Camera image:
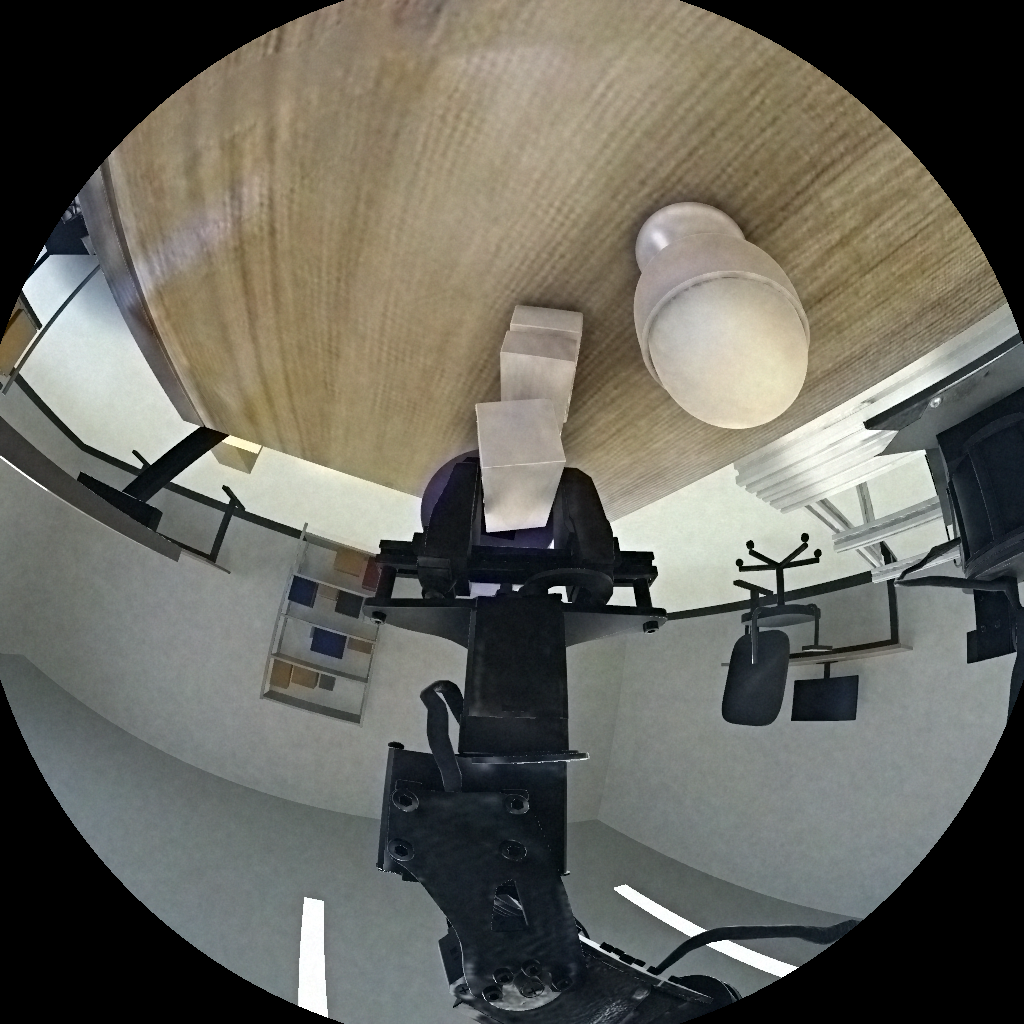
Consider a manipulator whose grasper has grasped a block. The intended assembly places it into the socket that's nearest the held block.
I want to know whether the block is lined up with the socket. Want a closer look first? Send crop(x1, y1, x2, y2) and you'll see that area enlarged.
crop(410, 390, 600, 580)
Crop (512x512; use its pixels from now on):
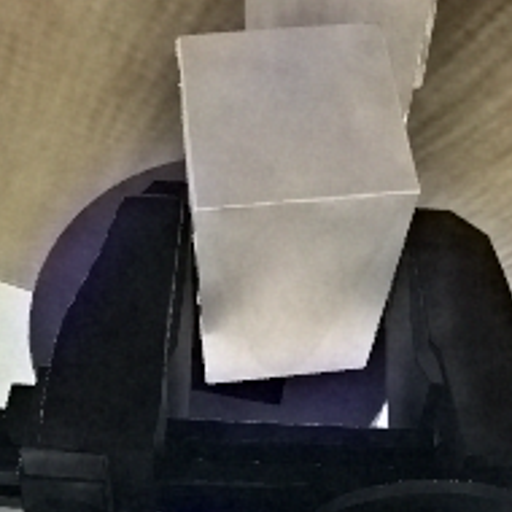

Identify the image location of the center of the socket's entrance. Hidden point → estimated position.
(214, 315)

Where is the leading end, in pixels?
(276, 304)

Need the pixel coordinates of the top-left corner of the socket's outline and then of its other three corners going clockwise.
(154, 231), (309, 258), (280, 406), (116, 374)

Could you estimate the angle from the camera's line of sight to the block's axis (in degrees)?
25°

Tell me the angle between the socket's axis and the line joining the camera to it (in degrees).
24°

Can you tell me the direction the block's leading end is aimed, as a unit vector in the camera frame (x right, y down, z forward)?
[-0.03, 0.40, 0.92]

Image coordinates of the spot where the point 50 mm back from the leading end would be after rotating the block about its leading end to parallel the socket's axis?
(287, 159)

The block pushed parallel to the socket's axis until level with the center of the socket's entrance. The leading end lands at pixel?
(276, 310)

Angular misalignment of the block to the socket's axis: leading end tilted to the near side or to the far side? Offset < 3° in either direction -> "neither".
neither

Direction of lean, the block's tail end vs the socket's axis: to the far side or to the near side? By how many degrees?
0°

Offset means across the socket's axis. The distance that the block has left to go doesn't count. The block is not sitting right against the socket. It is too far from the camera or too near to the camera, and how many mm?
Too far from the camera, by 1.0 mm.

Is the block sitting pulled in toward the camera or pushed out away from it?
Pushed out away from the camera, 1.0 mm.

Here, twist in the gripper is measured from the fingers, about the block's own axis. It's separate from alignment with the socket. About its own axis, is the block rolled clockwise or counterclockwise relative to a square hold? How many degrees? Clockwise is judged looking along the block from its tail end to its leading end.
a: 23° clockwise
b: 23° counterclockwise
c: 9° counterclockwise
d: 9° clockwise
c

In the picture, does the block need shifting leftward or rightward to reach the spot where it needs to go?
It needs shifting leftward.

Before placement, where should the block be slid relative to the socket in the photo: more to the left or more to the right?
It should be slid more to the left.

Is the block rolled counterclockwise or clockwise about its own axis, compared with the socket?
Counterclockwise

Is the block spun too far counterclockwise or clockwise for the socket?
Counterclockwise

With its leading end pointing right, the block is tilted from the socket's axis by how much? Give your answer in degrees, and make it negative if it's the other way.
0
